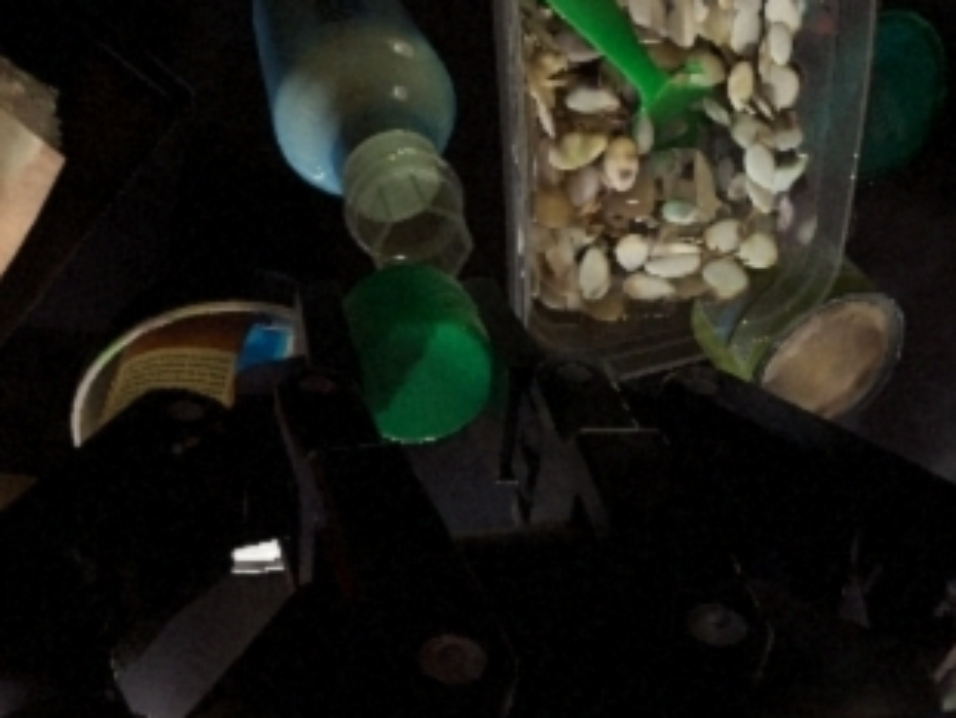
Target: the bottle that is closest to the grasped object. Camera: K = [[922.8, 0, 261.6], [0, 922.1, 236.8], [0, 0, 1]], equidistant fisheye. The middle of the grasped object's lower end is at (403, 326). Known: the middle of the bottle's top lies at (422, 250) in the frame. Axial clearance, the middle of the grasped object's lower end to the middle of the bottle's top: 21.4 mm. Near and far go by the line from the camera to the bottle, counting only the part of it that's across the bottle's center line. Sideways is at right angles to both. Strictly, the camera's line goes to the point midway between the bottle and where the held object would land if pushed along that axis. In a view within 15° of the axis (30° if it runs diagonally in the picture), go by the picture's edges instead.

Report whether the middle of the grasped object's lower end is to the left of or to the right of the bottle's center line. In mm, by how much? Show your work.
Leading end at (403, 326), bottle at (422, 250)
Gap along the axis ≈ 21.4 mm
Pushed straight on, it lands at (382, 261)
Its miss has a component of 41.8 px to the left
Scale that way ≈ 5.07 px/mm
Offset = 41.8 / 5.07 = 8.2 mm
=> 8.2 mm left

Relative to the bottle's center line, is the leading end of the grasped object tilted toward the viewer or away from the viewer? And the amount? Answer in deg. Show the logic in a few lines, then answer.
Leading end at (403, 326)
10 mm back along its center line: (413, 355)
If it were straight, that would be at (415, 361)
The difference has a component of 5.5 px toward the viewer
At about 4.45 px/mm, that's 5.5 / 4.45 = 1.2 mm
Its tail end leans asin(1.2 / 10) = 7° that way, so its leading end points away from the viewer
=> 7° away
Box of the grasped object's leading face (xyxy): [334, 263, 471, 384]
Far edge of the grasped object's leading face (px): (424, 380)
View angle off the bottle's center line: 35°
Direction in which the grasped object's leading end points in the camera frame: [-0.04, -0.41, 0.91]
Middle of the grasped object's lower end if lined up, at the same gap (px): (448, 313)
